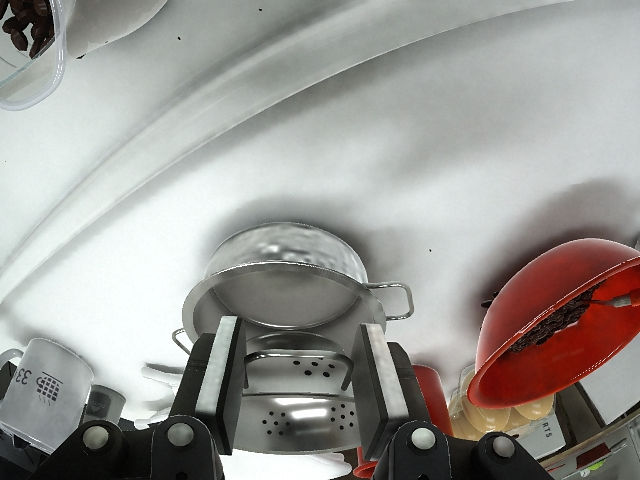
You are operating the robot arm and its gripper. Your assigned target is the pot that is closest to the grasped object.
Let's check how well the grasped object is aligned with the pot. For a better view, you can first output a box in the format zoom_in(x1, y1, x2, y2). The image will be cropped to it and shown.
zoom_in(120, 150, 450, 480)
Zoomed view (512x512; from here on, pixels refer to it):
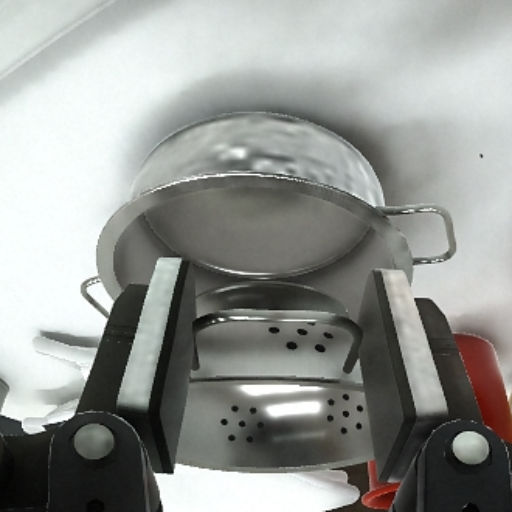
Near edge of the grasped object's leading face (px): (268, 280)
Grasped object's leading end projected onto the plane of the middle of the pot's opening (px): (265, 316)
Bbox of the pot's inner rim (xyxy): [110, 188, 397, 353]
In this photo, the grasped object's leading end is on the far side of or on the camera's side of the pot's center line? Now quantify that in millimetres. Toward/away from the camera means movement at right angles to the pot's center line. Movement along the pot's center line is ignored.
Far side, 16.3 mm
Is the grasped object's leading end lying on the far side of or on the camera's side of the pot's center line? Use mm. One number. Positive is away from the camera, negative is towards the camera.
16.3
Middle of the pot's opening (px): (253, 289)
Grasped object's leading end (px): (265, 325)
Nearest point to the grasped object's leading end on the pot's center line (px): (252, 299)
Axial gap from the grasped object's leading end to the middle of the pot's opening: 3.7 mm
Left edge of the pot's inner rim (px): (112, 279)
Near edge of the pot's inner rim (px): (255, 187)
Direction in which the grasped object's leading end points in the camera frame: [-0.05, -0.65, 0.76]
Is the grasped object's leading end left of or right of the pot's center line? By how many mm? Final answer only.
Right, 4.3 mm
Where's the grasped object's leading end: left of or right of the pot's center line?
Right
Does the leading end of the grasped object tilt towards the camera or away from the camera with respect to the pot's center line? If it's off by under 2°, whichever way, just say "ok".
ok
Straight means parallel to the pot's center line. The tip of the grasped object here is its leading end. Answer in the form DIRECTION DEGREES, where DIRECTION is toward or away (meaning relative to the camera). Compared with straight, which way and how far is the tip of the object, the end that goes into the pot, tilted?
toward 2
